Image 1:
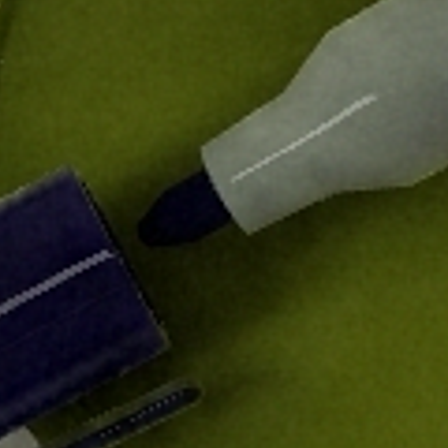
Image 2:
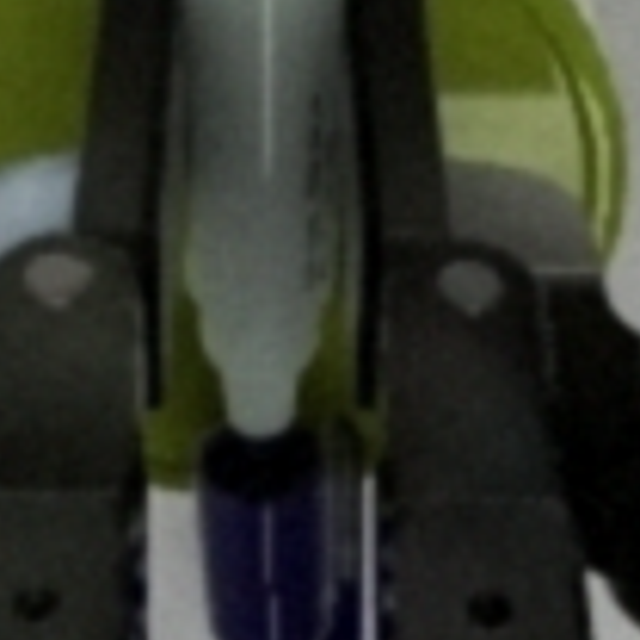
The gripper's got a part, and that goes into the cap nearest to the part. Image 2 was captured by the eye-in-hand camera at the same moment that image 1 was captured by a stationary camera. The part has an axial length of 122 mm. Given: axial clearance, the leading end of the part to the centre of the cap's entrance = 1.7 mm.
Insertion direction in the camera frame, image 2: [0.06, 0.89, 0.46]
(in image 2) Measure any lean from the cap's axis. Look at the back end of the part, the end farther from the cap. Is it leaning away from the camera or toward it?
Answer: Toward it
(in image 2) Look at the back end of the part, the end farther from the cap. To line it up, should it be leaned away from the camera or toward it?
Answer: Away
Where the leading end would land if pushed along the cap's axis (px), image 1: (118, 250)
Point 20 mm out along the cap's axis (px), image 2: (249, 311)
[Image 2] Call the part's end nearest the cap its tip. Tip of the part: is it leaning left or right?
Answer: Left.
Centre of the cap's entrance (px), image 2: (258, 457)
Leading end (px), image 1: (138, 239)
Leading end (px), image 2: (259, 455)
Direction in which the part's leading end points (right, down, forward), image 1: [-0.87, 0.45, 0.22]
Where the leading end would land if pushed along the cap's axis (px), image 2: (260, 466)
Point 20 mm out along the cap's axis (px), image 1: (359, 126)
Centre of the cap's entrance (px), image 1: (121, 254)
